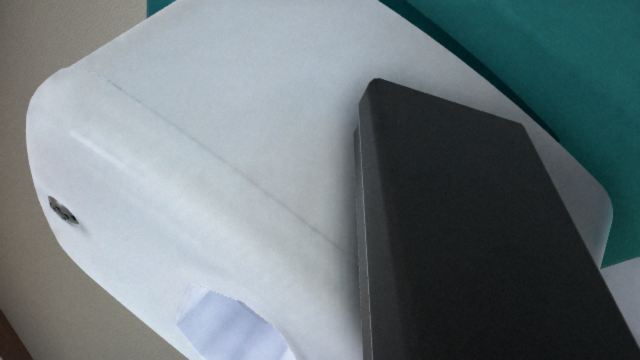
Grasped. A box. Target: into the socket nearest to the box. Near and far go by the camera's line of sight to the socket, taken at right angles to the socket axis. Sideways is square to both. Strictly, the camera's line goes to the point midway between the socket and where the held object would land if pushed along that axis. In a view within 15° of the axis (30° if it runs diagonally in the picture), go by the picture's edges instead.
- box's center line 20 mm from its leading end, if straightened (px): (320, 220)

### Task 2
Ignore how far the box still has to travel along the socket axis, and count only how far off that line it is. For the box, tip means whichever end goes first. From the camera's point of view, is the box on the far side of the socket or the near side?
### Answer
The near side

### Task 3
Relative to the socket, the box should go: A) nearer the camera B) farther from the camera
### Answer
B
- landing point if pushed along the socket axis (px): (418, 100)

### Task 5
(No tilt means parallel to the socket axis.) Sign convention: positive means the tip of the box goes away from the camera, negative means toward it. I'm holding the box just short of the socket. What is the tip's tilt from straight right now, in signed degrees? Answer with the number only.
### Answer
4.1

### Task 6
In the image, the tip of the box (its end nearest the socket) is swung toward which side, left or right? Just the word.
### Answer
left

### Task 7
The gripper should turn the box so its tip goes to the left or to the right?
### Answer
So the tip goes to the right.
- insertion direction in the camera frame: [0.57, -0.66, 0.49]
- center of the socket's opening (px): (371, 108)
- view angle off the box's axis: 50.0 degrees
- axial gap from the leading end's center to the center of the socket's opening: 17 mm
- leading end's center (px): (377, 150)
